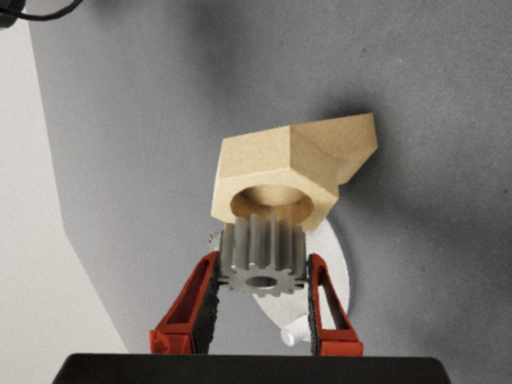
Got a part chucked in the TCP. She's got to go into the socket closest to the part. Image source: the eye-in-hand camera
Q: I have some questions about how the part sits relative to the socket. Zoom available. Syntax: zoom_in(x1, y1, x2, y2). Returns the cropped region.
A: zoom_in(160, 150, 350, 340)
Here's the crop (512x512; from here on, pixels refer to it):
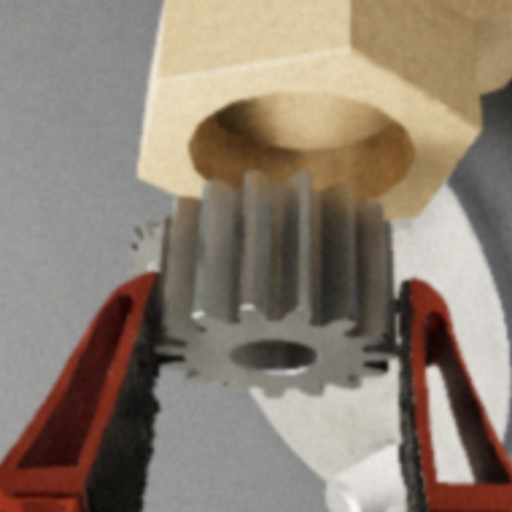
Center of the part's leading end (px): [277, 228]
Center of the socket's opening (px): [301, 156]
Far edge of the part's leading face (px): [277, 277]
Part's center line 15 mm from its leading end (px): [275, 302]
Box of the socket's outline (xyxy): [188, 91, 415, 210]
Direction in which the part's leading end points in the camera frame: [0.04, -0.82, 0.57]
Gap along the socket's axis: 1.3 cm
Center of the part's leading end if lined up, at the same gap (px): [299, 218]
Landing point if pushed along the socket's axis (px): [279, 167]
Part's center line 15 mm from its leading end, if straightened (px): [275, 303]
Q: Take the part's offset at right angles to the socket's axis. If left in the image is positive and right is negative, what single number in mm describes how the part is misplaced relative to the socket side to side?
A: +4 mm
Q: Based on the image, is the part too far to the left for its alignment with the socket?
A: Yes
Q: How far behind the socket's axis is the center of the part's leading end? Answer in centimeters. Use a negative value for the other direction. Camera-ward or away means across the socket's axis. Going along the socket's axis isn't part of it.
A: 0.4
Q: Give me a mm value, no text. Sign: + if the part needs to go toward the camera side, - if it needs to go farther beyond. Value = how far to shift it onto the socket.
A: 4
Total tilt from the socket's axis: 1°
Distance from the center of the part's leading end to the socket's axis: 0.6 cm
